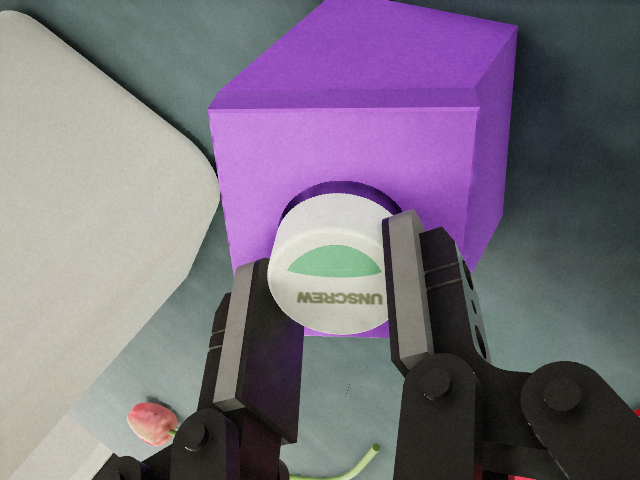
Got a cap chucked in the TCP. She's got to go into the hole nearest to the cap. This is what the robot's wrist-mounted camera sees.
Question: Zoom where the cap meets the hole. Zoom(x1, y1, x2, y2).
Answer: zoom(230, 90, 480, 340)
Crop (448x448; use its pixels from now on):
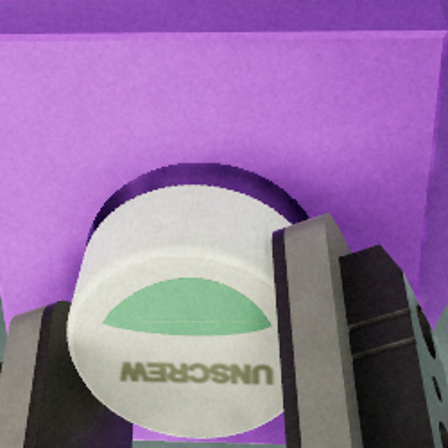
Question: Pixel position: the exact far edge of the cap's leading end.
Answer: [190, 372]
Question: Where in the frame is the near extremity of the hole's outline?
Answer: [214, 162]
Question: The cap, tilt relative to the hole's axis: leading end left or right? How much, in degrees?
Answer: 1° right
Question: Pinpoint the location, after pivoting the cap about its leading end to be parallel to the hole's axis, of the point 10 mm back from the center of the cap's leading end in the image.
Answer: [194, 330]
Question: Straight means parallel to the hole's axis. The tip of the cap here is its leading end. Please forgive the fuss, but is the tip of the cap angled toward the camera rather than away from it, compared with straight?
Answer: Yes
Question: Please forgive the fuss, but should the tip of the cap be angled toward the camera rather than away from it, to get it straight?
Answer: No
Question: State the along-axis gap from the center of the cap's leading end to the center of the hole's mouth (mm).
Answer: 4
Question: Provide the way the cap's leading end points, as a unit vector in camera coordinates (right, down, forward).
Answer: [0.12, -0.59, 0.80]
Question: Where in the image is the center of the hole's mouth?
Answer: [203, 267]
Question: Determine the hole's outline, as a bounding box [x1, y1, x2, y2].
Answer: [85, 162, 323, 359]
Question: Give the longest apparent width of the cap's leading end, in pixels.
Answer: 237
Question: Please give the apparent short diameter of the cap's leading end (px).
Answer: 187
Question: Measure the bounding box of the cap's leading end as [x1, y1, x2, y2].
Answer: [83, 183, 319, 373]
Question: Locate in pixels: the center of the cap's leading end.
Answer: [199, 284]
